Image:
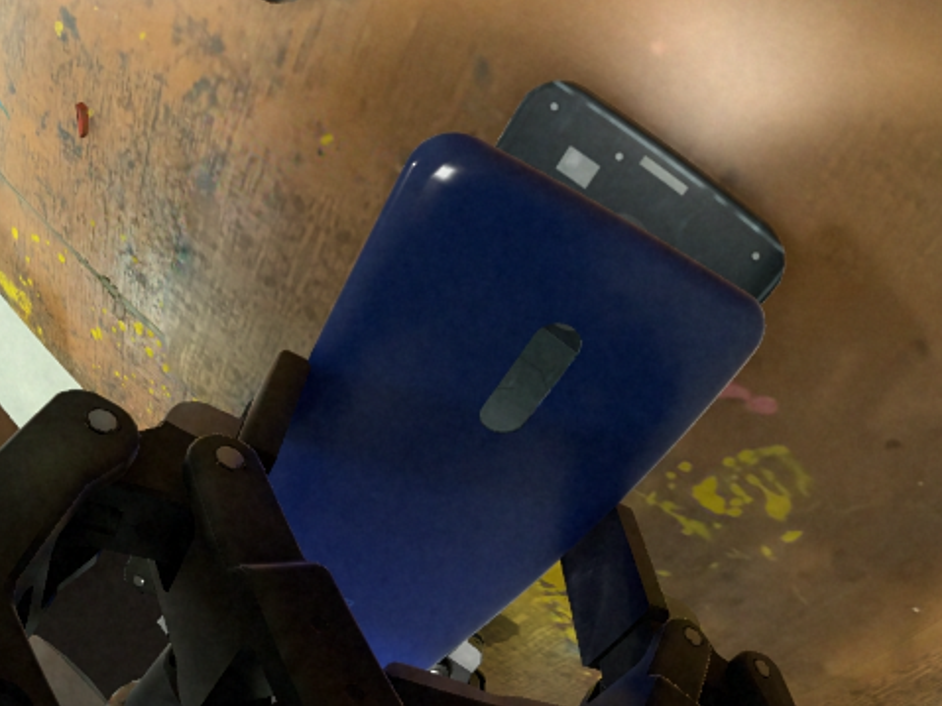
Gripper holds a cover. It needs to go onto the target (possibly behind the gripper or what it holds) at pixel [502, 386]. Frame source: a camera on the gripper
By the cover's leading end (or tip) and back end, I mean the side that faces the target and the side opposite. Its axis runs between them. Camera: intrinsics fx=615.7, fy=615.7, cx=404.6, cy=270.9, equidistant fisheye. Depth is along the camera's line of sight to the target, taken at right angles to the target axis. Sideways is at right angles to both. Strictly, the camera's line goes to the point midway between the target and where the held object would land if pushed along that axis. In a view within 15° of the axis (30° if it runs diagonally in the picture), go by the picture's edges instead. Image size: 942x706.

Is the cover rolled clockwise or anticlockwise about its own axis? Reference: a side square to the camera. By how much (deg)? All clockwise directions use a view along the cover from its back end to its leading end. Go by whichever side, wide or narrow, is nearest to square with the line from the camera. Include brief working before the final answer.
Across its leading end, its midline runs from [266, 443] to [554, 560]
Square to the camera, that would run from [260, 484] to [578, 526]
So it's rolled about 21° clockwise
Final answer: 21° clockwise
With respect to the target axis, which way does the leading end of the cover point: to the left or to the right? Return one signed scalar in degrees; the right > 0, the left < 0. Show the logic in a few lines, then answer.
Leading end at [418, 510]
10 mm back along its center line: [414, 541]
If it were straight, that would be at [399, 537]
The difference has a component of 14.4 px to the right
At about 4.33 px/mm, that's 14.4 / 4.33 = 3.3 mm
Its back end leans asin(3.3 / 10) = 19° that way, so its leading end points to the left
Final answer: -19
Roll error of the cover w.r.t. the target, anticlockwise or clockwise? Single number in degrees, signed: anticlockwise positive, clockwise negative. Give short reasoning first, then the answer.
Across its leading end, its midline runs from [266, 443] to [554, 560]
Matched to the target, that would run from [268, 441] to [552, 562]
So it's rolled about 2° anticlockwise
Final answer: 2
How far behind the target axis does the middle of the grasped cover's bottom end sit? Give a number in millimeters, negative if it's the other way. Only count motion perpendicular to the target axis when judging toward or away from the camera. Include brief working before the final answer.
Leading end at [418, 510], target at [502, 386]
Gap along the axis ≈ 53.8 mm
Pushed straight on, it lands at [496, 395]
Its miss has a component of 10.5 px away from the viewer
Scale that way ≈ 2.59 px/mm
Offset = 10.5 / 2.59 = 4.1 mm
Final answer: 4.1
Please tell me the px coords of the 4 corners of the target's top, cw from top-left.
[541, 63], [804, 258], [469, 575], [310, 453]
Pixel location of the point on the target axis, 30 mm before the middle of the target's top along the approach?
[464, 444]
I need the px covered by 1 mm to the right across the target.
3.3
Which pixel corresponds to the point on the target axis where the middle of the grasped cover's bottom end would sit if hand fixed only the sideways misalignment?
[425, 501]
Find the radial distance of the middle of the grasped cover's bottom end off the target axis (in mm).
4.0
